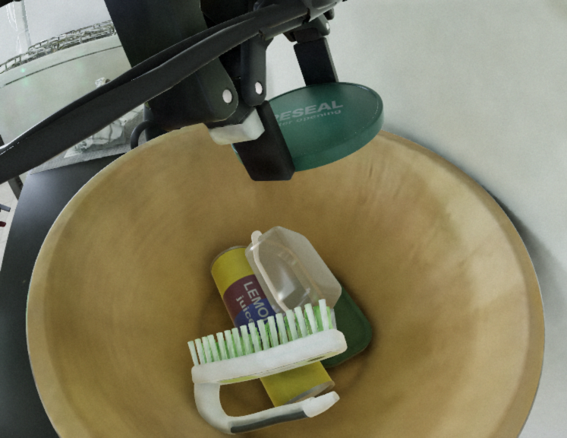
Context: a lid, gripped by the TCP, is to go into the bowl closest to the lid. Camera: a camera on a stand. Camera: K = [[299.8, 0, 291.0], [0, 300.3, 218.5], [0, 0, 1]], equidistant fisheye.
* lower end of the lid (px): [307, 124]
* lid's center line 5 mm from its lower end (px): [304, 117]
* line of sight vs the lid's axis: 63°
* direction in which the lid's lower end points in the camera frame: [0.29, 0.67, 0.68]
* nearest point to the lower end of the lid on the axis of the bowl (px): [303, 158]
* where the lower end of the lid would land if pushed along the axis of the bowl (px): [301, 185]
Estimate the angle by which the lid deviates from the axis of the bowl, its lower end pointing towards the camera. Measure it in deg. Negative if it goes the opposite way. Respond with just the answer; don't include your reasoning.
-4
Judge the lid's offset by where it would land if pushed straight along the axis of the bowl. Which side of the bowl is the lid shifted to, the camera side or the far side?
The far side, 37.3 mm.
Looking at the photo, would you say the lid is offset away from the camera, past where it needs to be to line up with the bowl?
Yes
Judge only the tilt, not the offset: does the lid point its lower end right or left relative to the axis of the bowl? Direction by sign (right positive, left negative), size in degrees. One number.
20
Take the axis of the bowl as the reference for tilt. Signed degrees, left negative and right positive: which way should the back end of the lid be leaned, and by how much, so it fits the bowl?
+20°
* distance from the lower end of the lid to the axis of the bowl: 37.3 mm
